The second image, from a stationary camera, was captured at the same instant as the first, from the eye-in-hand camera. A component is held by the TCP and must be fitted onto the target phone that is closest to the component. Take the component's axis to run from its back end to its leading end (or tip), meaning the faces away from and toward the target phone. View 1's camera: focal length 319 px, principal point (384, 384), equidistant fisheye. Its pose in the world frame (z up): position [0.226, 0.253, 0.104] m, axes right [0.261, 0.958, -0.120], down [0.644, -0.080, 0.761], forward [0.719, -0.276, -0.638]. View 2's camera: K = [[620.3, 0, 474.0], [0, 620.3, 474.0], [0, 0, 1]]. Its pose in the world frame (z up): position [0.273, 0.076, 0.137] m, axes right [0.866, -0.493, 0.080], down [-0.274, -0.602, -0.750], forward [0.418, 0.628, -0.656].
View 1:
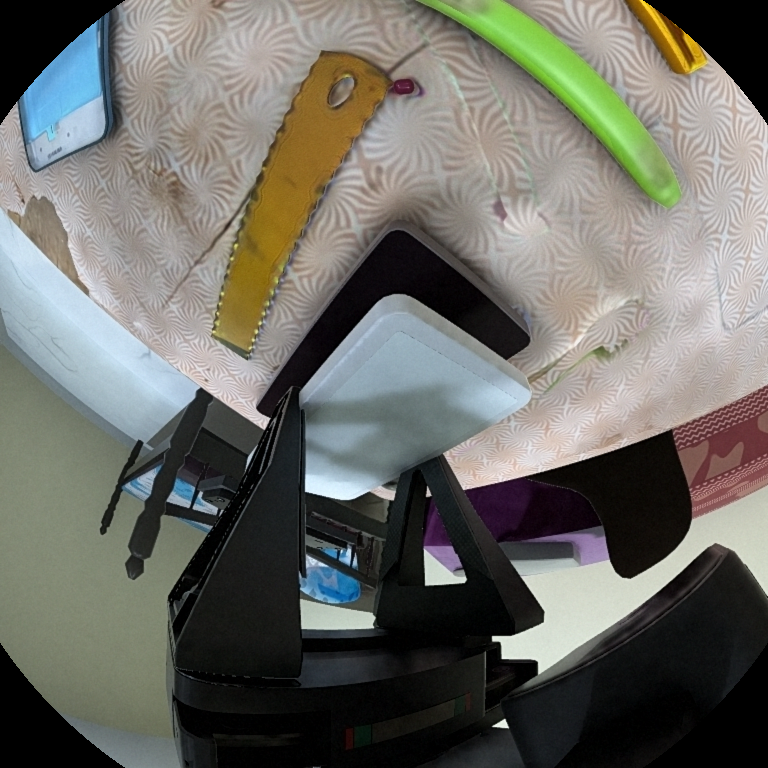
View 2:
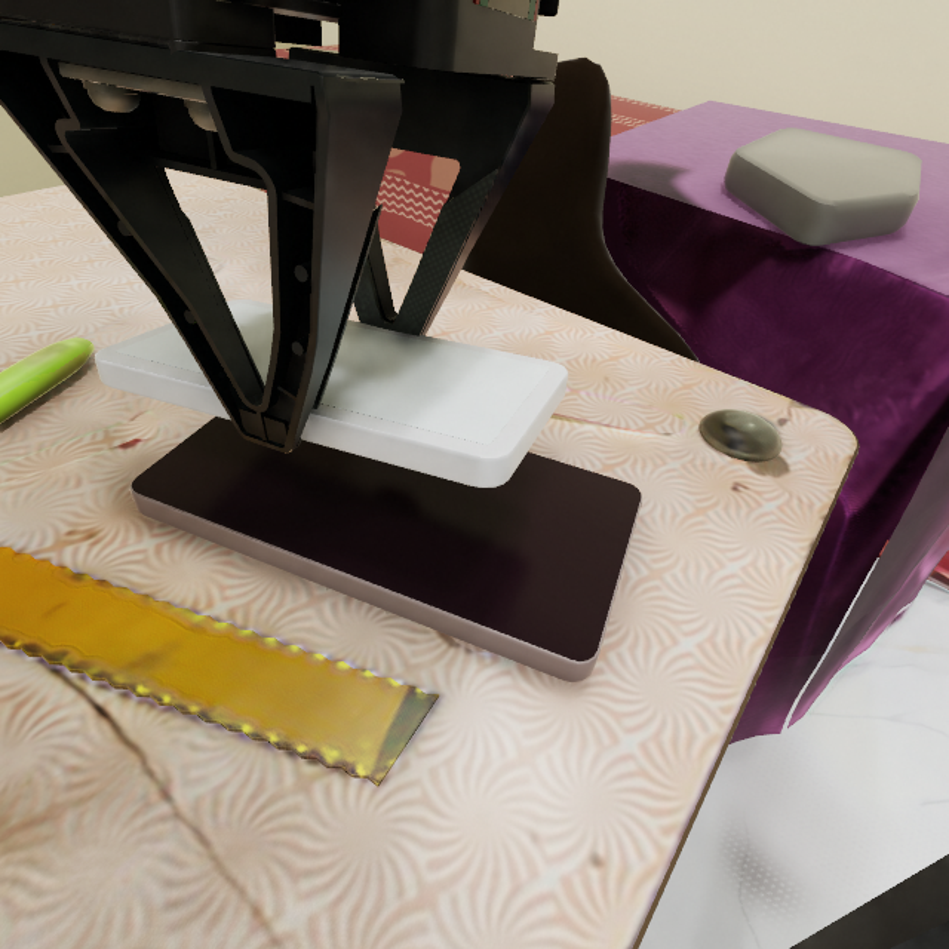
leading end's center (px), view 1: (360, 429)
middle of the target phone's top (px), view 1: (364, 383)
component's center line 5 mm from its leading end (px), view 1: (360, 441)
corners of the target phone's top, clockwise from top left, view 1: (394, 219), (538, 342), (352, 456), (252, 410)
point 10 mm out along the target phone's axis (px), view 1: (360, 400)
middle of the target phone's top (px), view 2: (396, 487)
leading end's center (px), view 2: (340, 387)
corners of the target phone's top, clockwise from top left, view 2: (117, 488), (271, 370), (648, 486), (595, 673)
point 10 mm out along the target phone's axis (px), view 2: (396, 462)
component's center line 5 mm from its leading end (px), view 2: (339, 370)
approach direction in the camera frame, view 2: [-0.08, 0.75, 0.66]
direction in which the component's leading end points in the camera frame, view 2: [-0.06, 0.84, 0.54]
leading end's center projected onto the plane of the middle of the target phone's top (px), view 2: (347, 482)
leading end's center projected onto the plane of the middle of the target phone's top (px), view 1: (373, 362)
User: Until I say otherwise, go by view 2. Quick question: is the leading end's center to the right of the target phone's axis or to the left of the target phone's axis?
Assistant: left
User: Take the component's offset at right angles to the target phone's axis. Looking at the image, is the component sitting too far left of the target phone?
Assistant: Yes
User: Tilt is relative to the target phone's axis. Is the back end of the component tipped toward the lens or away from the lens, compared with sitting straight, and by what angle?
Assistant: Away from the lens, 9°
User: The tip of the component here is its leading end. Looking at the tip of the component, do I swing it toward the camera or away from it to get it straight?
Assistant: Away
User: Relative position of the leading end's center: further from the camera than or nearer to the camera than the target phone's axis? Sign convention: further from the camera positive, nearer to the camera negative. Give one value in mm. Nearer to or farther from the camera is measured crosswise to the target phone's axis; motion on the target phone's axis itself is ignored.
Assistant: +3
